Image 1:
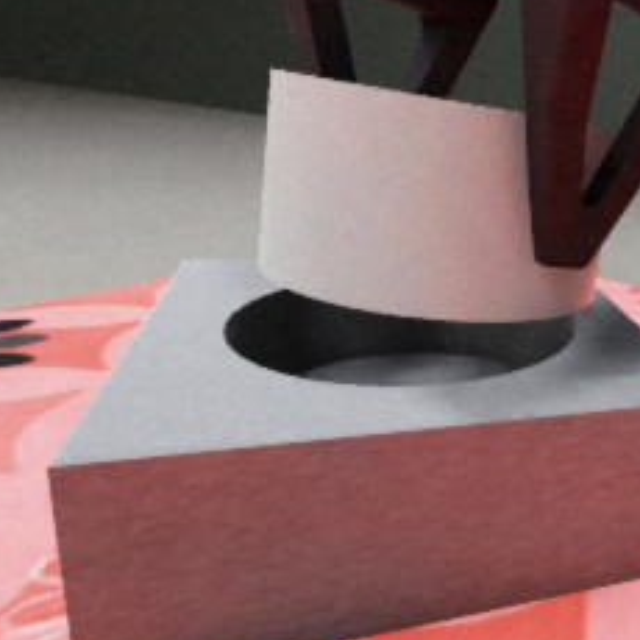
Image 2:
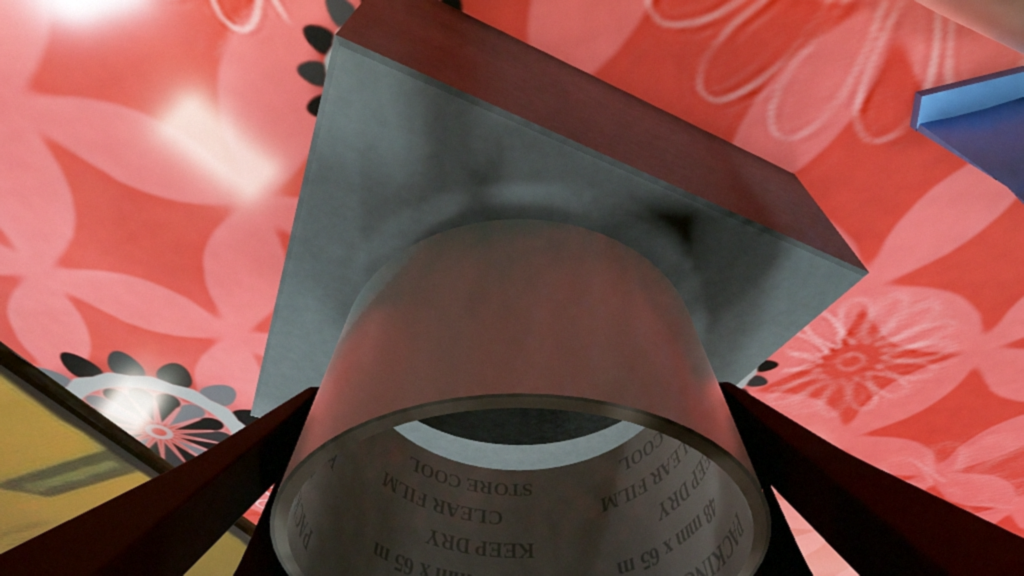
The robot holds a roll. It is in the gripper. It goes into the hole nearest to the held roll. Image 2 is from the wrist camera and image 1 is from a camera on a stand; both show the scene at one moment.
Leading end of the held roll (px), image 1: (438, 274)
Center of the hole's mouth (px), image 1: (413, 318)
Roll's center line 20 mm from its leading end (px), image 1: (446, 199)
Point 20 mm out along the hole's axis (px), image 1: (414, 243)
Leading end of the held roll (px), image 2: (518, 371)
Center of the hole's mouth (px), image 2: (518, 356)
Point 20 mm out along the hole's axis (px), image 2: (518, 421)
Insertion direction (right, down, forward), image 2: [0.01, -0.66, 0.75]
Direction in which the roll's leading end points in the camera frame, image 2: [0.01, -0.59, 0.81]
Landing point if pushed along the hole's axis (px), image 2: (518, 338)
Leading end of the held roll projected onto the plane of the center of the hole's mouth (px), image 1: (437, 313)

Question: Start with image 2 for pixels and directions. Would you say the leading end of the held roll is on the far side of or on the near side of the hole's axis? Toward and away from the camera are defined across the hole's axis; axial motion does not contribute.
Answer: Near side

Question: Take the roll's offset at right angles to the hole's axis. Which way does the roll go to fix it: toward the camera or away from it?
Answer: Away from the camera, 7 mm.

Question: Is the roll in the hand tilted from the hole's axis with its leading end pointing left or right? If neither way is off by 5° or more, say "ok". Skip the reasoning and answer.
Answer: ok

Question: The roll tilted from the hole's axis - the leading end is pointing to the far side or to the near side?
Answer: Far side

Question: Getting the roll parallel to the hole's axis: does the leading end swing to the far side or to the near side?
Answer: Near side

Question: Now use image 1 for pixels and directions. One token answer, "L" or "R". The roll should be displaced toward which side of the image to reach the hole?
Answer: L

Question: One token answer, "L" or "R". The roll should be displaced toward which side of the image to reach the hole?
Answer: L

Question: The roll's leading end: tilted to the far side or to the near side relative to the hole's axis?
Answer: Near side

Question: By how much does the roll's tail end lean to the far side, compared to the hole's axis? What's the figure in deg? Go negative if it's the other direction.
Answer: 3
